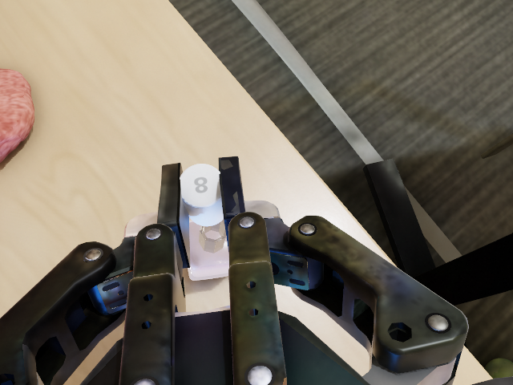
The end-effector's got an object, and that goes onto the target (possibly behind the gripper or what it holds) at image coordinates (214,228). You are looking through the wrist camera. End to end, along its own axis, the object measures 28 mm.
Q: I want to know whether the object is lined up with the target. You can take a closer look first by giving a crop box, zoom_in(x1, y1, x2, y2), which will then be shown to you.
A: zoom_in(160, 170, 260, 270)
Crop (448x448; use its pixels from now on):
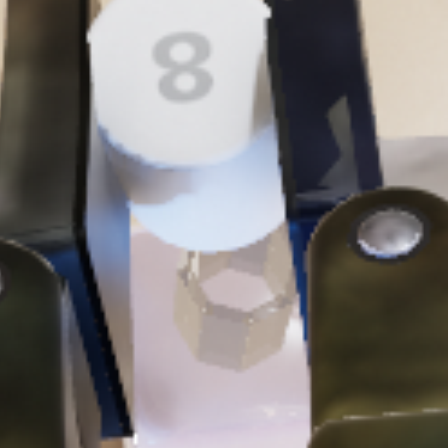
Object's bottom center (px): (213, 158)
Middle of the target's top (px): (242, 262)
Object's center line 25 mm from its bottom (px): (186, 76)
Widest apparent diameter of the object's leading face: 194 px
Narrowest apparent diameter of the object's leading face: 183 px
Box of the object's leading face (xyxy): [116, 67, 309, 252]
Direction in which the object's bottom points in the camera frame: [0.00, 0.29, 0.96]
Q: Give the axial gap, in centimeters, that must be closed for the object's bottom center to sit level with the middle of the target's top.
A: Hard to tell from nearly end-on: probably 1.10 to 3.70 cm. A side view would help.
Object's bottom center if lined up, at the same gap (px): (255, 185)
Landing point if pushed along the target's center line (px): (205, 239)
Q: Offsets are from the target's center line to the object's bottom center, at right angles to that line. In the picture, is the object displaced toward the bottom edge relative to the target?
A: No
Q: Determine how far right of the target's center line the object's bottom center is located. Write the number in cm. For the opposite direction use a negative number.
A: -0.39
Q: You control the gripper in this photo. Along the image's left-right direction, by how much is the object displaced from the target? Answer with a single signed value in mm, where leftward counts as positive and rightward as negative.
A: +3.9 mm
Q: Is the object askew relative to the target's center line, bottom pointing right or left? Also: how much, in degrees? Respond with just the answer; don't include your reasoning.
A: Right, 6.5 deg
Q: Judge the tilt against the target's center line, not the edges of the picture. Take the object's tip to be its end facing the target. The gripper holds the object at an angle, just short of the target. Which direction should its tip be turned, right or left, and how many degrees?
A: Left, 6.5 degrees
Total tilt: 6.5 deg
